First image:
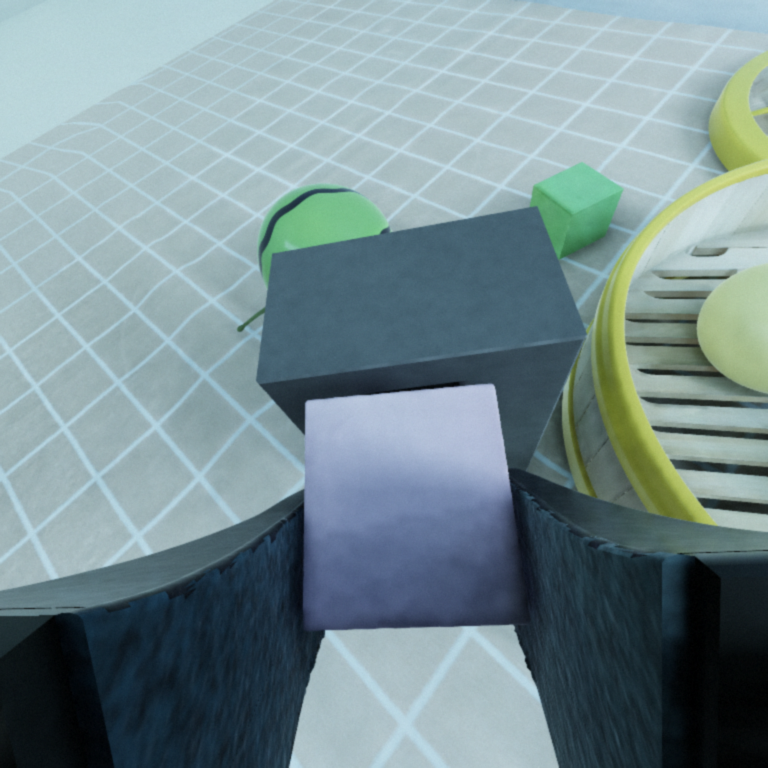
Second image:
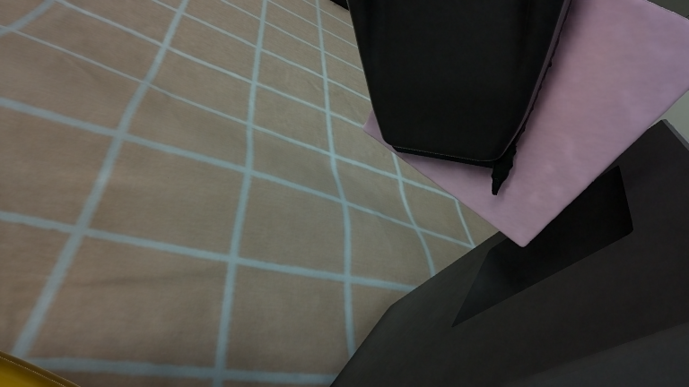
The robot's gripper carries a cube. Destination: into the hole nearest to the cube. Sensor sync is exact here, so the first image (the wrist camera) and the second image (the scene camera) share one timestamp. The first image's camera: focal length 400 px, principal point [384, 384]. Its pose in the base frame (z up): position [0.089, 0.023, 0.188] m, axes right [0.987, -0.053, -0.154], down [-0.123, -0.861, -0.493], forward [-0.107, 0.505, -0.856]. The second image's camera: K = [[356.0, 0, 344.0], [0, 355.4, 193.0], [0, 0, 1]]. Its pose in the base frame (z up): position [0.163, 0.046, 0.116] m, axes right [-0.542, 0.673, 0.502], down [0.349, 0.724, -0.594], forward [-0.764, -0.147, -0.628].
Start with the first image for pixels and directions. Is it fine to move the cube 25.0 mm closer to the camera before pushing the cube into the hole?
Not yet. That move goes the wrong way. Swing the cube's tail end 10° closer to the camera, pivoting on its leading end. Move the cube 25.0 mm farther from the camera. Then slide it straight in.
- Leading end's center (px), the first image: [405, 414]
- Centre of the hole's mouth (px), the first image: [405, 422]
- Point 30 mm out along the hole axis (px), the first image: [415, 528]
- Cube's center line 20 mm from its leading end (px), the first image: [411, 504]
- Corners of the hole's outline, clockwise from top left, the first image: [324, 399], [470, 379], [468, 440], [359, 452]
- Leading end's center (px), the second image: [611, 142]
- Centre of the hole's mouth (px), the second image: [536, 244]
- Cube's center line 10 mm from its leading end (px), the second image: [561, 111]
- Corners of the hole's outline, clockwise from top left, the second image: [488, 250], [618, 164], [634, 231], [450, 328]
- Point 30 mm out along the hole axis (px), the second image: [442, 151]
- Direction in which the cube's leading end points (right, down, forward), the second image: [0.73, 0.62, -0.28]
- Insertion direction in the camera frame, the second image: [0.67, 0.72, -0.15]
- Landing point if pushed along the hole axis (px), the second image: [652, 178]
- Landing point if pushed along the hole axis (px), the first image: [402, 379]
